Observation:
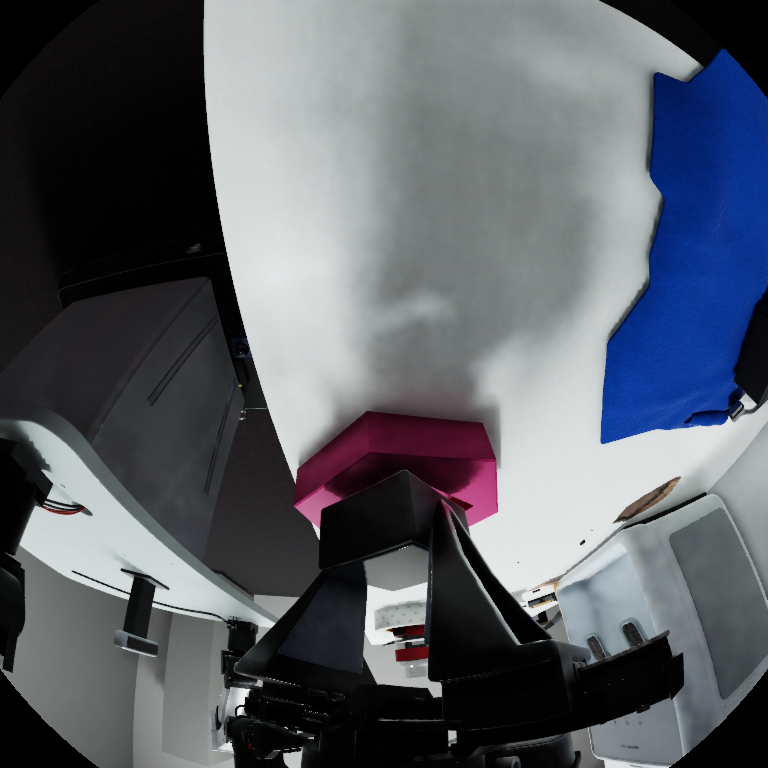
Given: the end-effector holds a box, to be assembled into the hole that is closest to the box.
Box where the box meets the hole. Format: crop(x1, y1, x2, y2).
crop(200, 290, 520, 610)
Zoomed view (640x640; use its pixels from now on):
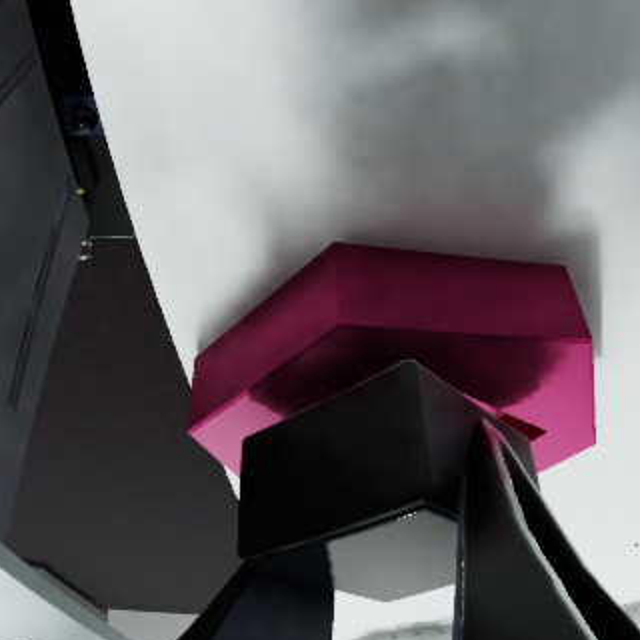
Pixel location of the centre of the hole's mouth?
[409, 447]
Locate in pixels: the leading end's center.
[390, 440]
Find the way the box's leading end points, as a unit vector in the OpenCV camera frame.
[-0.06, -0.63, 0.77]
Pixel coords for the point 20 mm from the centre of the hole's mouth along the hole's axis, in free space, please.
[418, 516]
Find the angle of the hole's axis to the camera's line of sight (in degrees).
63°
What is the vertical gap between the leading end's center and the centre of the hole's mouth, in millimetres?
8.1 mm
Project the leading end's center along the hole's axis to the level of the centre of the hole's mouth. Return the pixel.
[387, 411]
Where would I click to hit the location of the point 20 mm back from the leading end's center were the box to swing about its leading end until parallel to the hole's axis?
[398, 519]
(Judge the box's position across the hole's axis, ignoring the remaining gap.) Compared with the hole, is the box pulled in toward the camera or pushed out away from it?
Pulled in
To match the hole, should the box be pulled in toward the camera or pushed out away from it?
Pushed out
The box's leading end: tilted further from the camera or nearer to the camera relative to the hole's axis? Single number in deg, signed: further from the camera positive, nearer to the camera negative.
1
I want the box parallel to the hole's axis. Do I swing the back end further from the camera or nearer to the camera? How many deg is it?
further, 1°
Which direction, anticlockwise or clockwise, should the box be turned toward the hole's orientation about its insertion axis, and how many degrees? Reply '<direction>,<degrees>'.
anticlockwise,8
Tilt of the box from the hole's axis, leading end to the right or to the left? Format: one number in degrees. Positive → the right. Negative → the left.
1
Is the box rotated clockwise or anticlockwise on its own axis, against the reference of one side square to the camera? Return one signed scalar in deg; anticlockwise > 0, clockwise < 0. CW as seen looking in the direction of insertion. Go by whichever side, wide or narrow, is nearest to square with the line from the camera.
35
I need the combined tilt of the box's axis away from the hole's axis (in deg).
1°
